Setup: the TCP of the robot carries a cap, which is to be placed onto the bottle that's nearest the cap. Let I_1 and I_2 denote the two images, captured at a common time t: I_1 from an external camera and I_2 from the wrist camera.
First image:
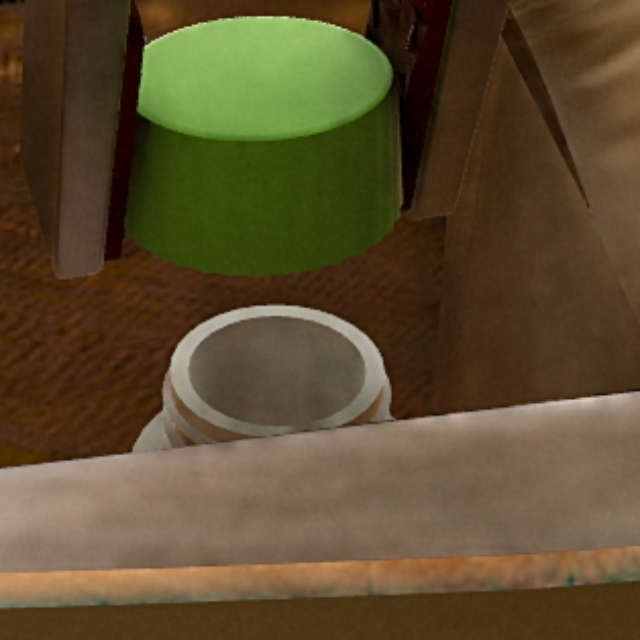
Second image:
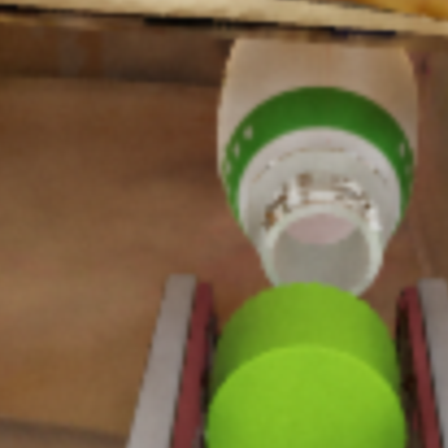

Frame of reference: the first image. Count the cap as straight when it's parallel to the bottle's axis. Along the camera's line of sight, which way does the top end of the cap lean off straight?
Away from the camera
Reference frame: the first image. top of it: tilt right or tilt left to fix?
right
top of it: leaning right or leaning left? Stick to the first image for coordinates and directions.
left
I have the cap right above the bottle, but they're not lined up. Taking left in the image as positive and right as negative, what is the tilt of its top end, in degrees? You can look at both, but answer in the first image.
2°
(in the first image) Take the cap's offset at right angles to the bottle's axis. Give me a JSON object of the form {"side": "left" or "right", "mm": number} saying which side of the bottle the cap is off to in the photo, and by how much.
{"side": "left", "mm": 2.2}
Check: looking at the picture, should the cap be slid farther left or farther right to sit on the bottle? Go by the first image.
Farther right
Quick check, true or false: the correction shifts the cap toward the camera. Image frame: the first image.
False
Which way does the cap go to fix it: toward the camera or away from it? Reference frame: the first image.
Away from the camera, 4.1 mm.
